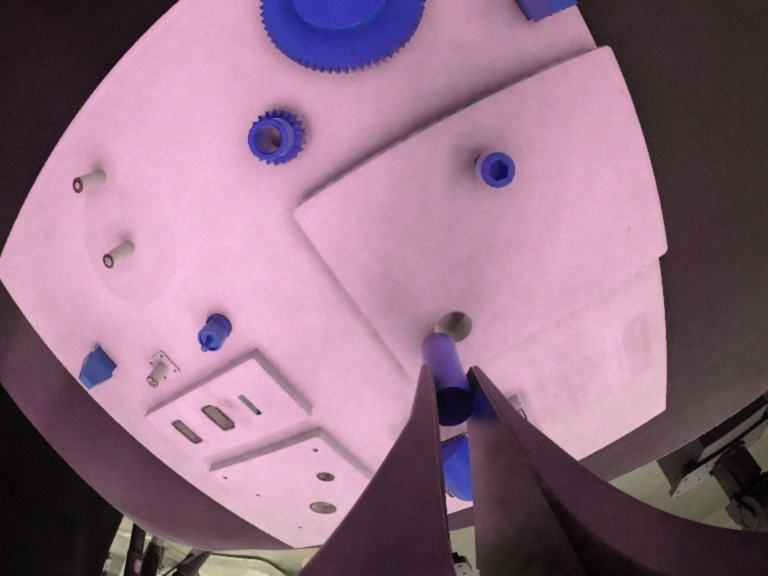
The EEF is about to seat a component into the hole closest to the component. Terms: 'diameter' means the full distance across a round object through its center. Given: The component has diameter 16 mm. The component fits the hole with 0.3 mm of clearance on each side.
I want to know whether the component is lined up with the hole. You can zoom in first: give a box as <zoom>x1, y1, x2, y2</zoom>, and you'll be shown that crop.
<zoom>310, 290, 550, 530</zoom>
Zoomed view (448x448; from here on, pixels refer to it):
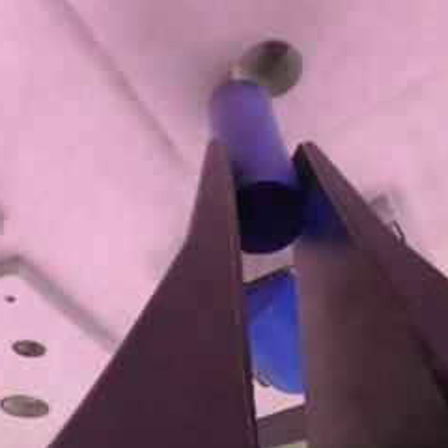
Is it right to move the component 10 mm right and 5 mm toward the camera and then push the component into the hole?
Not yet. Tilt the component's tail end 13° away from the camera, pivoting on its leading end. Then make that move, and guide it straight in.
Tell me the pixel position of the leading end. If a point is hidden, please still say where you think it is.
[238, 109]
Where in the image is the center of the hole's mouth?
[268, 70]
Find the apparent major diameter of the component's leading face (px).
66 px
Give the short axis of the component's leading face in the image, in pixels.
59 px
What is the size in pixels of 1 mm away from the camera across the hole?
3.4
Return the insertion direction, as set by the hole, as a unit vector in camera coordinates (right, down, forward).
[-0.02, -0.45, 0.89]
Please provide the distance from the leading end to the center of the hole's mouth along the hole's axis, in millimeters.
5 mm
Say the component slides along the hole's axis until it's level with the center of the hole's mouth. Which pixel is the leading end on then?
[235, 97]
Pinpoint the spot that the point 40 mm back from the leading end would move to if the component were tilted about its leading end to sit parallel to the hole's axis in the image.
[266, 229]
